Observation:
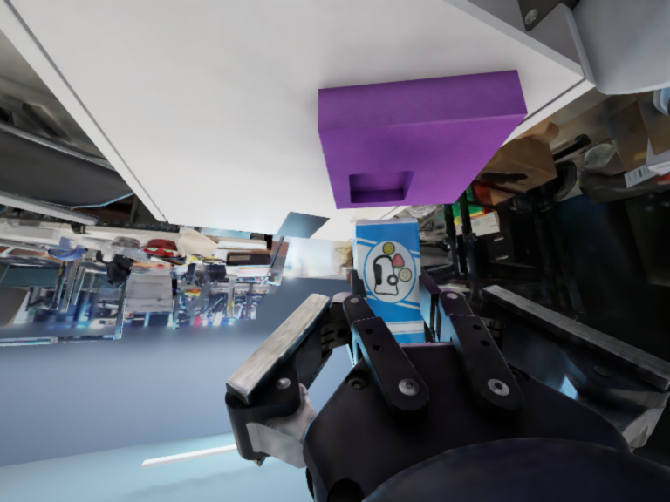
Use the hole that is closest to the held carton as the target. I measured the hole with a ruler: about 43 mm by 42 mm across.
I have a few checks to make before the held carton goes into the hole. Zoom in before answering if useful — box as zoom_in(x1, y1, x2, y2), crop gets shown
zoom_in(250, 130, 500, 380)
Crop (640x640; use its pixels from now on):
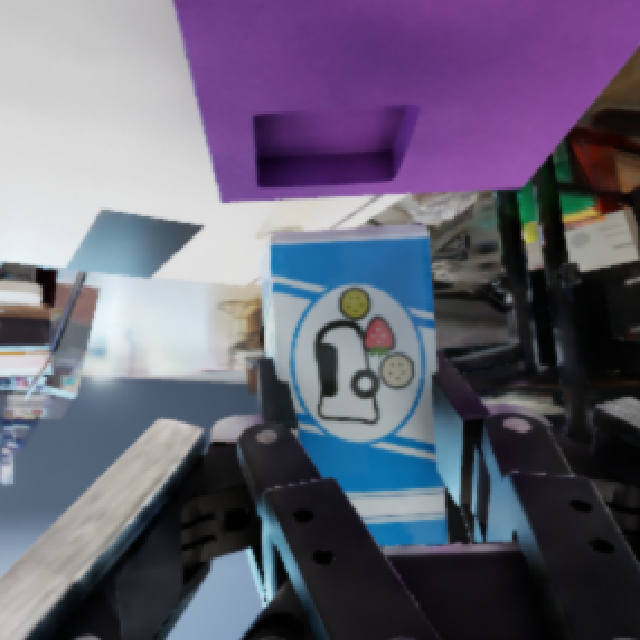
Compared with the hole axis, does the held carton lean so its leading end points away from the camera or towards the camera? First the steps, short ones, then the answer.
If it were straight, the held carton would be seen about 69° from end-on
It's seen about 85° from end-on
Its back end leans 85 - 69 = 16° away from the camera, so its leading end points towards the camera
Answer: towards
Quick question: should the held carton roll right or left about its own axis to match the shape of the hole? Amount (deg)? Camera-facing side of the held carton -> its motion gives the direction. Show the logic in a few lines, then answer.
Across its leading end, its midline runs from (264, 240) to (405, 232)
Matched to the hole, that would run from (264, 241) to (407, 231)
So it's rolled about 5° right
Answer: 5 deg left
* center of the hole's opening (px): (330, 151)
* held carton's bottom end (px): (335, 236)
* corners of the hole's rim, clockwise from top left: (250, 114), (424, 102), (395, 181), (257, 189)
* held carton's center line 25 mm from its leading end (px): (340, 329)
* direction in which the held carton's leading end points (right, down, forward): [-0.06, -1.00, -0.01]
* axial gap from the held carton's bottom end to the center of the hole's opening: 24.9 mm
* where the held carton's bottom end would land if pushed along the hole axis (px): (330, 152)
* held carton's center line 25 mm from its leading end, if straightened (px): (340, 327)
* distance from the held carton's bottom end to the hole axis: 0.3 mm
